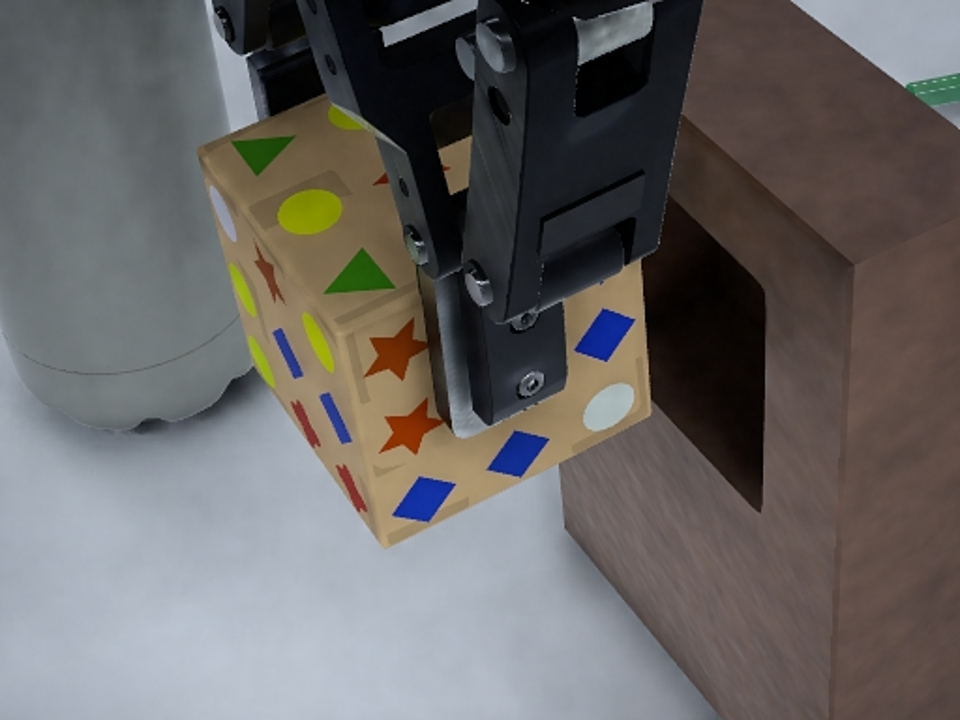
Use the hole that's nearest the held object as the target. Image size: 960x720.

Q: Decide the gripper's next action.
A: Shift the held object 23 mm down in the image and 21 mm away from the camera. Then slide it straight in.
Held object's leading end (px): (566, 222)
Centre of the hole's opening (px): (673, 316)
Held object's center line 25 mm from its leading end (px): (441, 280)
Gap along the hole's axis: 20 mm
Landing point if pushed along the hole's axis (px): (662, 180)
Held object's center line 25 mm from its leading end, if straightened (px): (441, 276)
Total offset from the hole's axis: 31 mm
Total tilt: 2.1°
